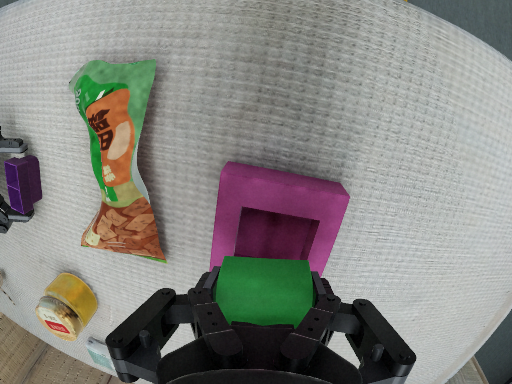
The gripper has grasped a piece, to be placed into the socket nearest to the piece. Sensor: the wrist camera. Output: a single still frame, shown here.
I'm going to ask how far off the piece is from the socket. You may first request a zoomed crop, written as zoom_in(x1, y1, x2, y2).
zoom_in(150, 140, 360, 350)
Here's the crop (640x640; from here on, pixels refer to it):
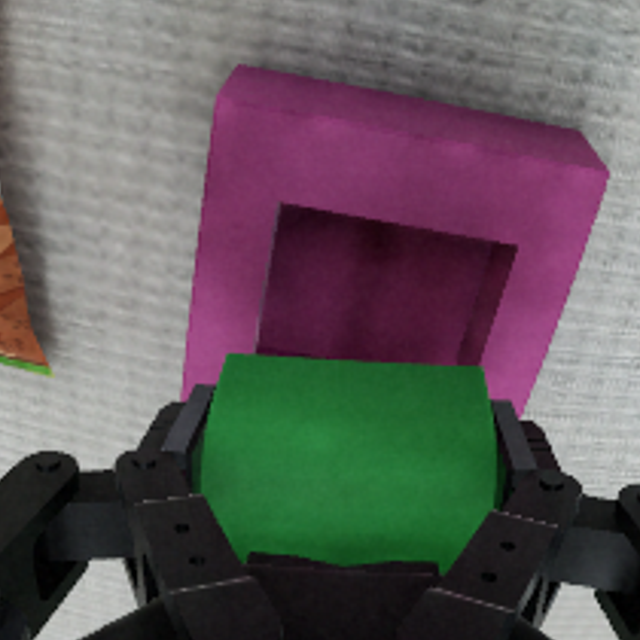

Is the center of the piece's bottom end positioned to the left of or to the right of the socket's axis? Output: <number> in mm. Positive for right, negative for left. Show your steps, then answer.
Leading end at (348, 457), socket at (374, 326)
Gap along the axis ≈ 29.3 mm
Pushed straight in, it lands at (352, 390)
Its miss has a component of 20.1 px left
Scale that way ≈ 3.5 px/mm
Offset = 20.1 / 3.5 = 5.7 mm
=> -5.7

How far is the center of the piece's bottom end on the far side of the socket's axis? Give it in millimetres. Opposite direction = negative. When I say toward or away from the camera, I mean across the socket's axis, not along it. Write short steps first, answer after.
Leading end at (348, 457), socket at (374, 326)
Gap along the axis ≈ 29.3 mm
Pushed straight in, it lands at (352, 390)
Its miss has a component of 64.3 px to the far side
Scale that way ≈ 2.81 px/mm
Offset = 64.3 / 2.81 = 22.9 mm
=> 22.9

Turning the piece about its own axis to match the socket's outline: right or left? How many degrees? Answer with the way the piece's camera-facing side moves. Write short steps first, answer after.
Across its leading end, its midline runs from (230, 449) to (467, 462)
Matched to the socket, that would run from (230, 436) to (464, 474)
So it's rolled about 8° left
=> Right, 8°

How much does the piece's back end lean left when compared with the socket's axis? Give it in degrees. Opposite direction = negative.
0

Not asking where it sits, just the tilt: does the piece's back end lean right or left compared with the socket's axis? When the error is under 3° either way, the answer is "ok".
ok
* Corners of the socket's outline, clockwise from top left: (276, 201), (518, 245), (456, 429), (245, 394)
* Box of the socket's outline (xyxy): [245, 201, 518, 429]
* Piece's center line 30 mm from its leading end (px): (343, 539)
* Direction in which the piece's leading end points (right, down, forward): [0.06, -0.33, 0.94]
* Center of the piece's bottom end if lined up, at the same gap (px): (373, 391)
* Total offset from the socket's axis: 23.6 mm
